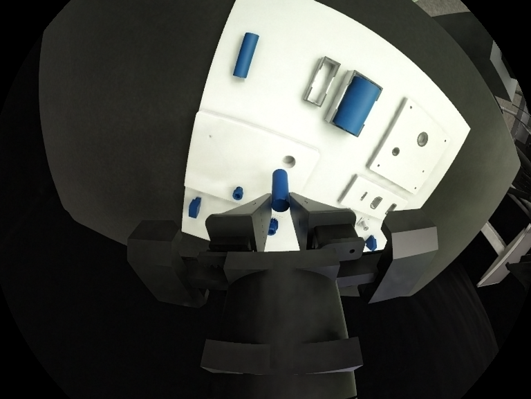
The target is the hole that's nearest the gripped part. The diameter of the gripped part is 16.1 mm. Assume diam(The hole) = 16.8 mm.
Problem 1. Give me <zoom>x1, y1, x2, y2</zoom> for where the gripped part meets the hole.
<zoom>220, 110, 320, 210</zoom>
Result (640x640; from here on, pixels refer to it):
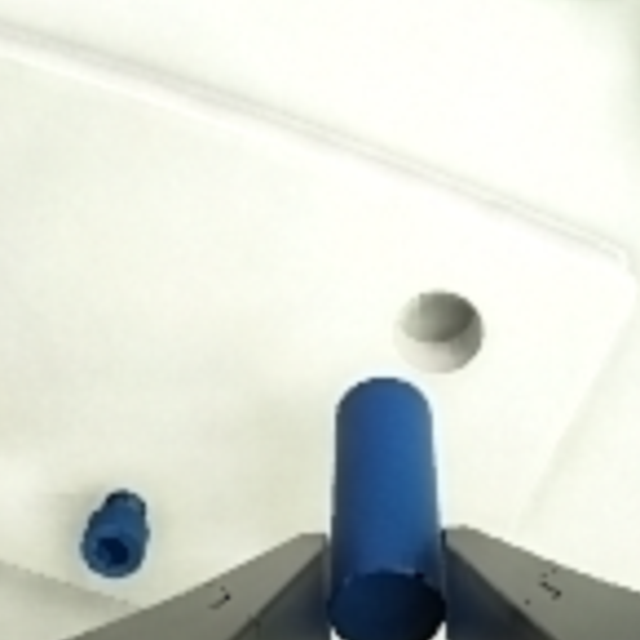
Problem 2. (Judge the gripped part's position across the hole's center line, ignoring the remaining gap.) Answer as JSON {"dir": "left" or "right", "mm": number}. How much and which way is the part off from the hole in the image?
{"dir": "left", "mm": 11}
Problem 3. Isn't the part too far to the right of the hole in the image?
No
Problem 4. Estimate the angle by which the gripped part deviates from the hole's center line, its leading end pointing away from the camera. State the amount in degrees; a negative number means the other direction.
-4
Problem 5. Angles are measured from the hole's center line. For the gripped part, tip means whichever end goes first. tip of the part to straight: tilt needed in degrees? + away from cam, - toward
+4°
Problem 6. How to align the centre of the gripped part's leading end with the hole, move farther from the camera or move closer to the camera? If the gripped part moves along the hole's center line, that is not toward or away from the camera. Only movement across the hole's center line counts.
closer
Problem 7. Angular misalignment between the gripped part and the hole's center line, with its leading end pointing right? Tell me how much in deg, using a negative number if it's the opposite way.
+1
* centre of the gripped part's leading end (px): (384,416)
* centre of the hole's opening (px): (437,333)
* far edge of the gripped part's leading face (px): (388,456)
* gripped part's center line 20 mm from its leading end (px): (385,487)
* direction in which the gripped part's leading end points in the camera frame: [0.05, -0.64, 0.77]
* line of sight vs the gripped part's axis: 32°
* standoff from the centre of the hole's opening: 26 mm
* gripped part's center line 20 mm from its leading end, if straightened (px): (386,479)
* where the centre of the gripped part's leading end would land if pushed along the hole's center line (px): (381,348)
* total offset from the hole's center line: 11 mm
